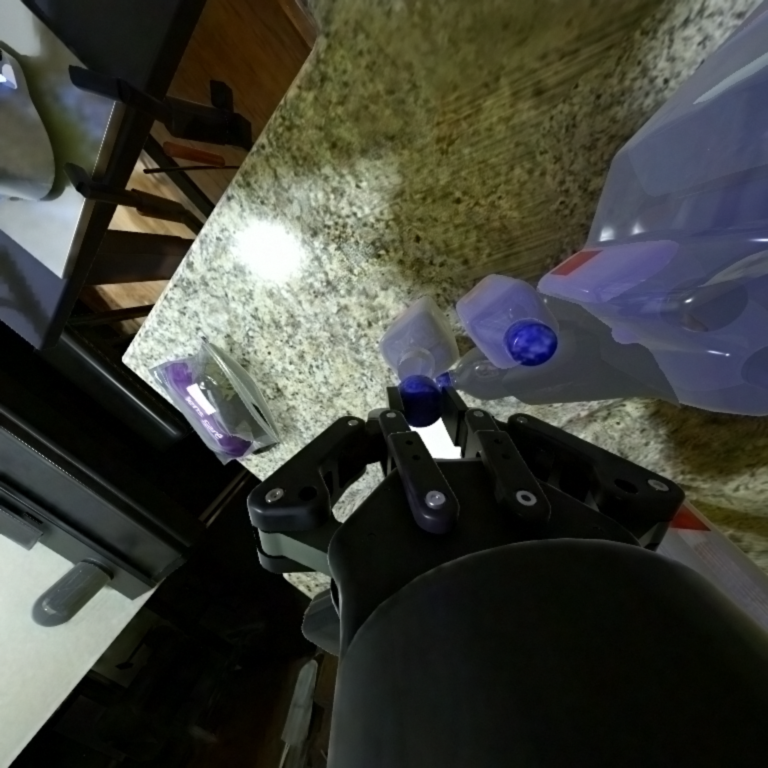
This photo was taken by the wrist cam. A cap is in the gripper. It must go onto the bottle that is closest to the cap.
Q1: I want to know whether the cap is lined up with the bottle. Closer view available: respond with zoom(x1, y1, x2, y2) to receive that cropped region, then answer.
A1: zoom(360, 340, 460, 440)
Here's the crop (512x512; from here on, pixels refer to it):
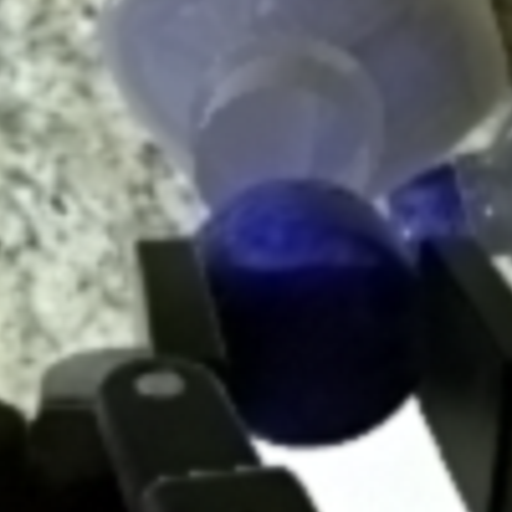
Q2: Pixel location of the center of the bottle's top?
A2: (279, 168)
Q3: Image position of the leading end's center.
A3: (291, 284)
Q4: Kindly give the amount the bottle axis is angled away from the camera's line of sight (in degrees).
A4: 22.6
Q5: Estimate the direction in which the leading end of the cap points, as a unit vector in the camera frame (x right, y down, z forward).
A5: [-0.03, -0.39, 0.92]
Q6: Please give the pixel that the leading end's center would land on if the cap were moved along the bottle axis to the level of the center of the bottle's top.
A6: (300, 203)
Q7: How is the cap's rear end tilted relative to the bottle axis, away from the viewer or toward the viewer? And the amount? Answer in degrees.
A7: 2.8° toward
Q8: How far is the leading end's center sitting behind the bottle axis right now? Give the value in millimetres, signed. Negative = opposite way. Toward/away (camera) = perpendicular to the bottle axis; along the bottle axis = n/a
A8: 5.2
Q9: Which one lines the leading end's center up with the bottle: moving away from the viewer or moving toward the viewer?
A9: toward
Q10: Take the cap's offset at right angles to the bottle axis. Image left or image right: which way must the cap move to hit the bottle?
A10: Image left
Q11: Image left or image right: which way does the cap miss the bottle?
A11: Image right
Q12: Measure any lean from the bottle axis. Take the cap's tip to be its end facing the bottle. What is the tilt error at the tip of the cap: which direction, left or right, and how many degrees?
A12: Left, 10.7°
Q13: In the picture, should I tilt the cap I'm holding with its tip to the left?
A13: No
